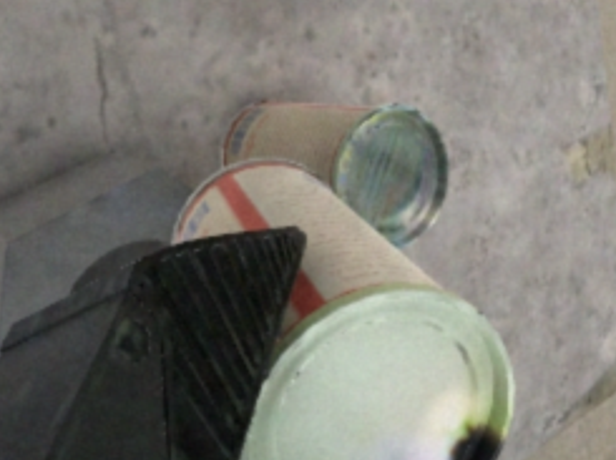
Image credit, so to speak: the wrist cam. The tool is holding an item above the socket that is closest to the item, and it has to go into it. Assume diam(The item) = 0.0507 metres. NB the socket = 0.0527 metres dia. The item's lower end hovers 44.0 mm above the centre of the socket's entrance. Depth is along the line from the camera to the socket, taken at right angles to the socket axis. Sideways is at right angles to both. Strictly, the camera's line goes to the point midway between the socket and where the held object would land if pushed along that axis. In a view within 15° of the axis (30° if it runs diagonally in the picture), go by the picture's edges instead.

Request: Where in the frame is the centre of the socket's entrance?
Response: (142, 319)

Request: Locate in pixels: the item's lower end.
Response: (260, 242)

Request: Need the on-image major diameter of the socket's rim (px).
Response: 173

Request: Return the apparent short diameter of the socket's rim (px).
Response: 144

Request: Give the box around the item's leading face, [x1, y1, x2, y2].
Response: [171, 157, 342, 323]

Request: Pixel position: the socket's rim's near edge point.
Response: (74, 283)

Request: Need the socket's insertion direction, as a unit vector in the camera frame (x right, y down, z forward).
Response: [-0.56, -0.05, 0.83]

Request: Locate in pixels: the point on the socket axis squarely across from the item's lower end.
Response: (197, 365)

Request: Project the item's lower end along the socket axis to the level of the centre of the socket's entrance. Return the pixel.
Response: (197, 217)

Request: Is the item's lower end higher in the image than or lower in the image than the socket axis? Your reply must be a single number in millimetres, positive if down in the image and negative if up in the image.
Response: -37.5

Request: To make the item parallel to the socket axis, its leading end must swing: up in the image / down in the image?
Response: down

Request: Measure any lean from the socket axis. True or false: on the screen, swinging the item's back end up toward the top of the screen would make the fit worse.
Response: False

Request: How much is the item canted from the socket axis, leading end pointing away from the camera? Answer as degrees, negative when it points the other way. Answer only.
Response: 7
